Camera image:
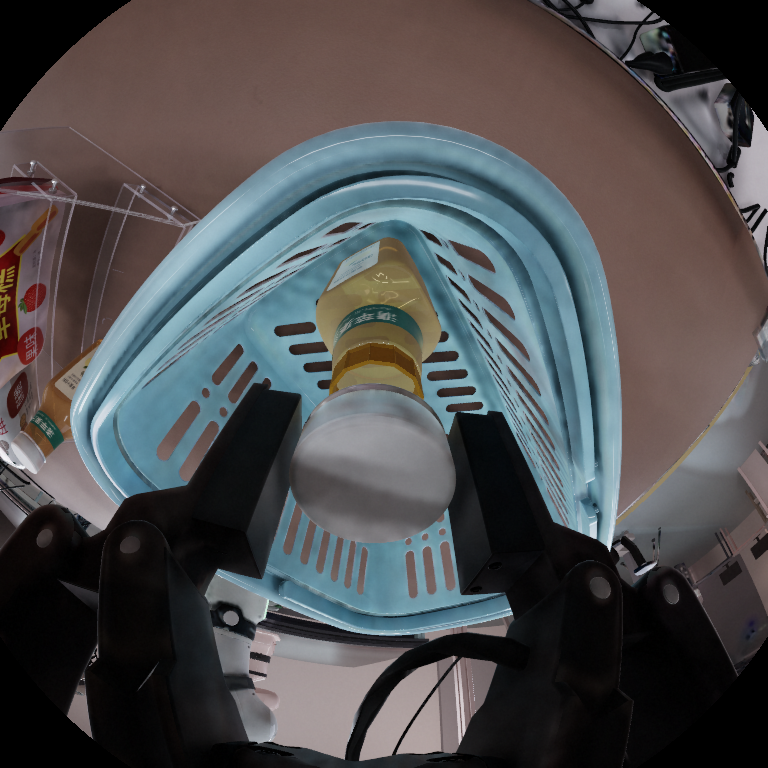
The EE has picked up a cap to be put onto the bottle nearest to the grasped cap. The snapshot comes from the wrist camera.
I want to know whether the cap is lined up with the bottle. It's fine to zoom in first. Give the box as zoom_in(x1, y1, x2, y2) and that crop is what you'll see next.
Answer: zoom_in(210, 260, 500, 550)
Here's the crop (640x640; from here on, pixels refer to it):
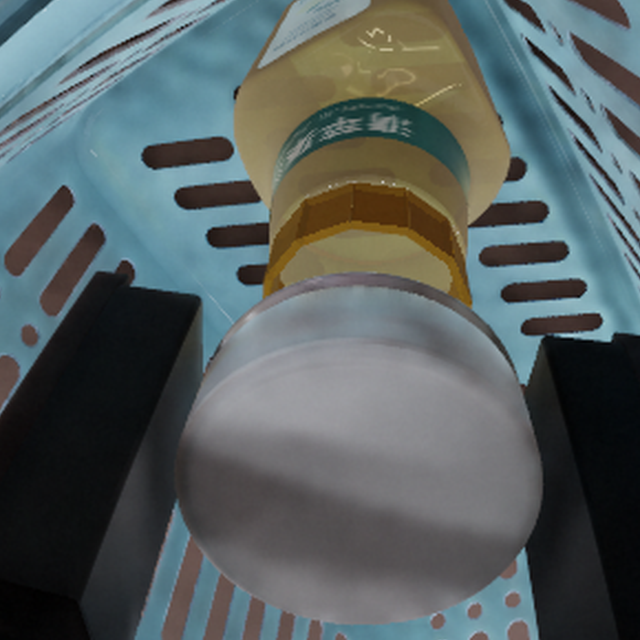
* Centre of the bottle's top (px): (365, 313)
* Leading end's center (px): (361, 420)
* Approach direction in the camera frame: [0.00, -0.55, 0.83]
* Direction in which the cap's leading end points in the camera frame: [0.00, -0.37, 0.93]
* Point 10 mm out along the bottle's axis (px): (363, 354)
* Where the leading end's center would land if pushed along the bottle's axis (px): (366, 291)

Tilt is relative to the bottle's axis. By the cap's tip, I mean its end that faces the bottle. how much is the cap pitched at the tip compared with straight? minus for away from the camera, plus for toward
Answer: -12.1°

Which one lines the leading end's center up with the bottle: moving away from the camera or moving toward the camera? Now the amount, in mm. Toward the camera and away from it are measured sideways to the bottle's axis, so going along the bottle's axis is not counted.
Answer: Away, 4 mm
